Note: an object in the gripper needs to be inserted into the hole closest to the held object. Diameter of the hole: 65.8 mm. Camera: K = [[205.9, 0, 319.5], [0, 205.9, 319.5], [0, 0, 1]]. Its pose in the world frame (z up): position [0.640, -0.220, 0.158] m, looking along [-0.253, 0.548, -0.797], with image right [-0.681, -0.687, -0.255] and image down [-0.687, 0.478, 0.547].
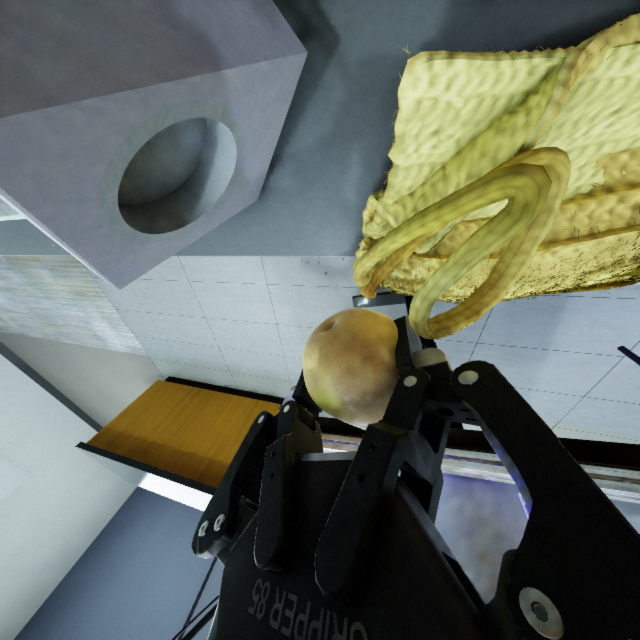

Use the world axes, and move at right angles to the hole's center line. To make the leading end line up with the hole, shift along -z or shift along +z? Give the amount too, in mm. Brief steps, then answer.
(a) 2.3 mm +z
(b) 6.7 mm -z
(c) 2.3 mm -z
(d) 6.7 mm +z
Move right ≈ -0.4 mm, along [0.00, -0.83, -0.56]
Move farther from the camera ≈ 8.3 mm, along [0.00, 0.56, -0.83]
z: -0.4 × -0.56 + 8.3 × -0.83 = -6.7 mm
Answer: b

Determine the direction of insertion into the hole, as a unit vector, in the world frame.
[1.00, 0.00, 0.00]

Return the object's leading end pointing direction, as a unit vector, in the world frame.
[0.99, -0.09, -0.06]

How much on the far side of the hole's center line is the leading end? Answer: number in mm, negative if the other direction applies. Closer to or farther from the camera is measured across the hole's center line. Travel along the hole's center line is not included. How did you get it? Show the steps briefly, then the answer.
Leading end at x=326, y=325, hole at x=187, y=185
Gap along the axis ≈ 99.4 mm
Pushed straight in, it lands at x=180, y=176
Its miss has a component of 11.5 px closer to the camera
Scale that way ≈ 1.39 px/mm
Offset = 11.5 / 1.39 = 8.3 mm
Answer: -8.3

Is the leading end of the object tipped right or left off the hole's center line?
Right

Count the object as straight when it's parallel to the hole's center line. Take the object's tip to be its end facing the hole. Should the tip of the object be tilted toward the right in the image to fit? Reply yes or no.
no

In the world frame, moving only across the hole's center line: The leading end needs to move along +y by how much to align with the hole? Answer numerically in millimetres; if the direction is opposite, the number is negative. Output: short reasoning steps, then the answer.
Move right ≈ -0.4 mm, along [0.00, -0.83, -0.56]
Move farther from the camera ≈ 8.3 mm, along [0.00, 0.56, -0.83]
y: -0.4 × -0.83 + 8.3 × 0.56 = 5.0 mm
Answer: +5.0

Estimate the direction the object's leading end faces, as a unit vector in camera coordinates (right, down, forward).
[-0.60, -0.76, -0.26]

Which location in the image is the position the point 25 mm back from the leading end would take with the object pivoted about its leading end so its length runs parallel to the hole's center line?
x=354, y=353
